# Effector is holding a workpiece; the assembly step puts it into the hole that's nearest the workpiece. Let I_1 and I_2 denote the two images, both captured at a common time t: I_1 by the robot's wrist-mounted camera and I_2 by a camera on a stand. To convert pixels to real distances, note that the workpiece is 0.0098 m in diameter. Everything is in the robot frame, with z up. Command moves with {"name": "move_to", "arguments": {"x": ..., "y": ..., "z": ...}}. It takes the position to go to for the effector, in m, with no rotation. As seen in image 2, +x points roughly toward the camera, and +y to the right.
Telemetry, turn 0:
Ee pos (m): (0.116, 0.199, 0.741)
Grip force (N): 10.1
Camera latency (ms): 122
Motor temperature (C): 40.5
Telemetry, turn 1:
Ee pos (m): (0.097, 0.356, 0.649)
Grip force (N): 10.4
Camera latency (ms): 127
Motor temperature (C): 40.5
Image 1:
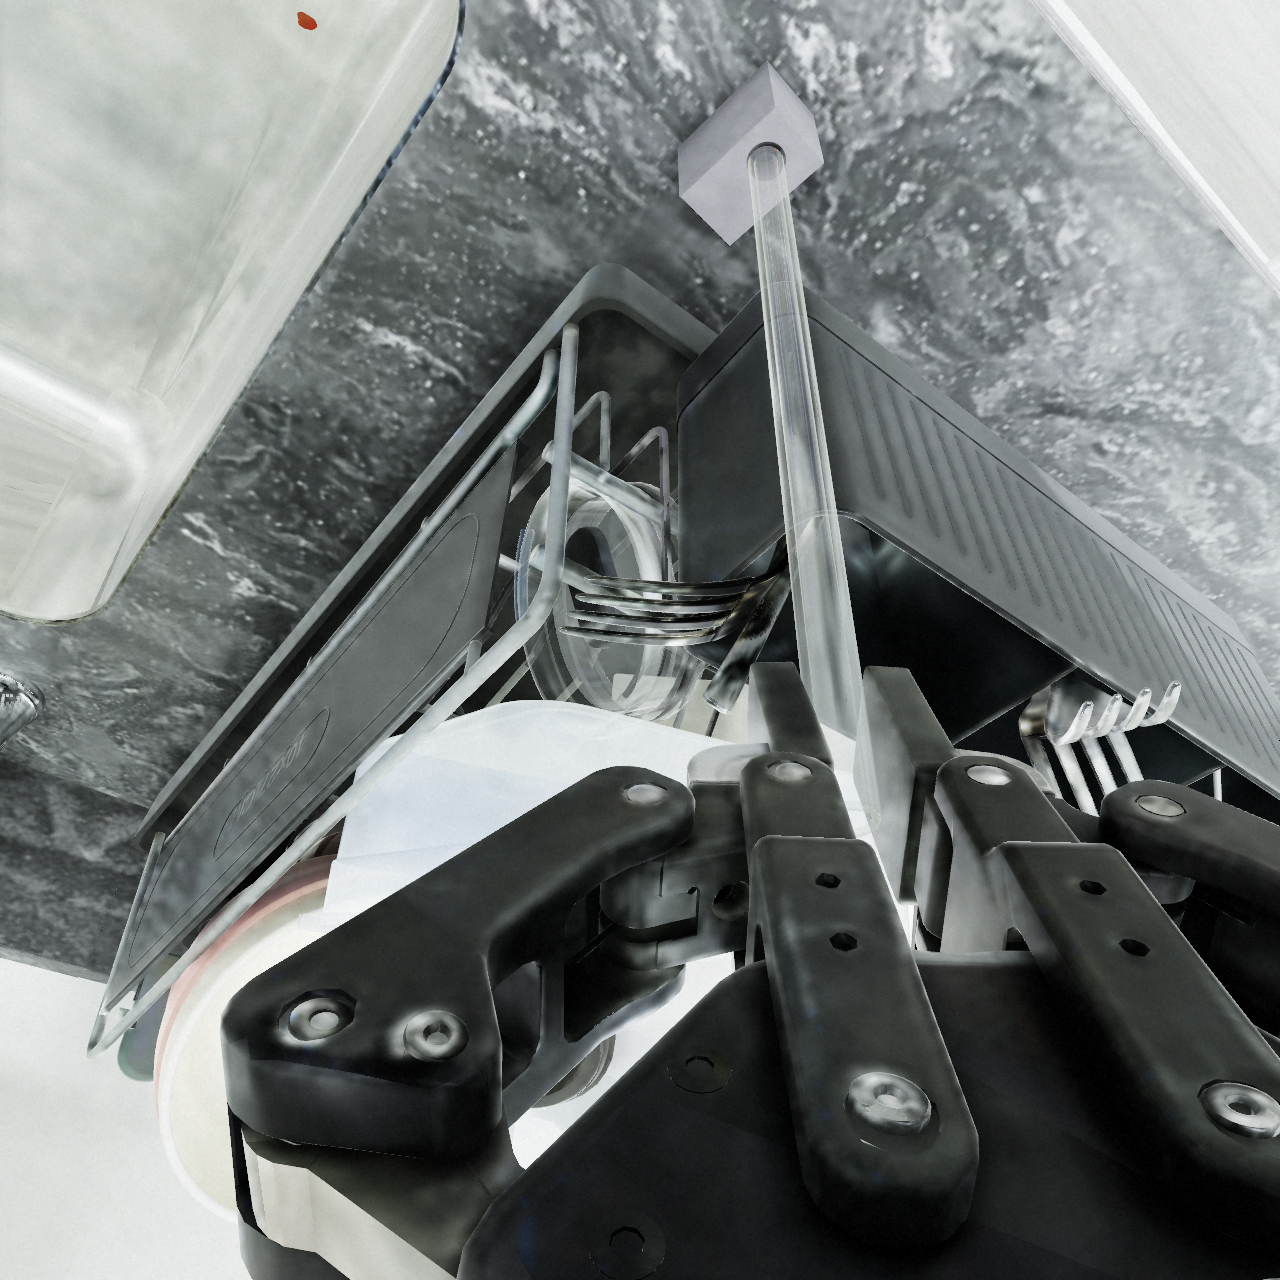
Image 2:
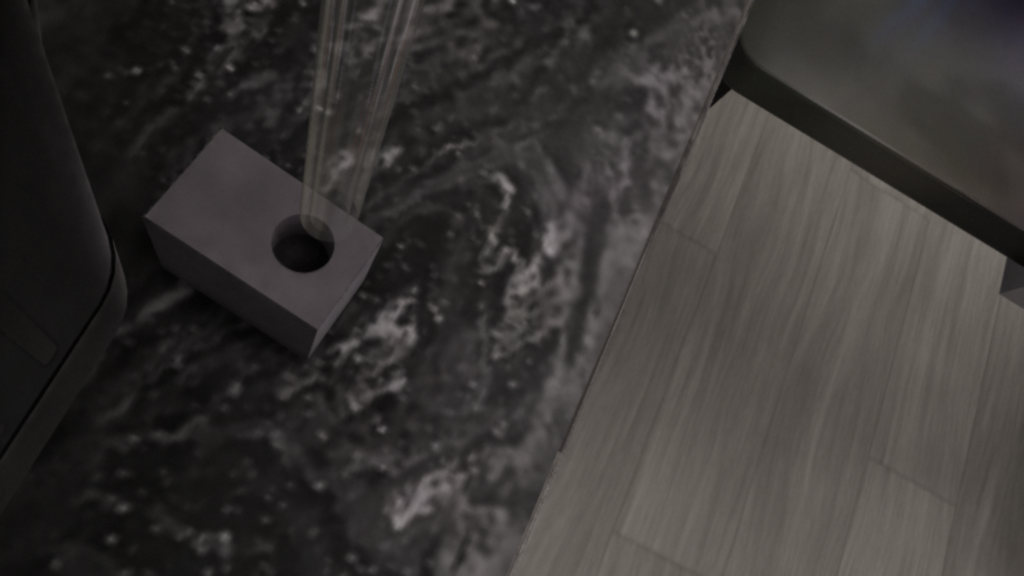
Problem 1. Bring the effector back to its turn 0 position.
{"name": "move_to", "arguments": {"x": 0.116, "y": 0.199, "z": 0.741}}
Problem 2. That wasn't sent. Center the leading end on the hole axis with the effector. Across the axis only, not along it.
{"name": "move_to", "arguments": {"x": 0.100, "y": 0.353, "z": 0.649}}
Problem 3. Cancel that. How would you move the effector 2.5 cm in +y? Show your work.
Now at (0.097, 0.356, 0.649)
Move by (0.000, 0.025, 0.000)
x: 0.097 + 0.000 = 0.097
y: 0.356 + 0.025 = 0.381
z: 0.649 + 0.000 = 0.649
Answer: {"name": "move_to", "arguments": {"x": 0.097, "y": 0.381, "z": 0.649}}
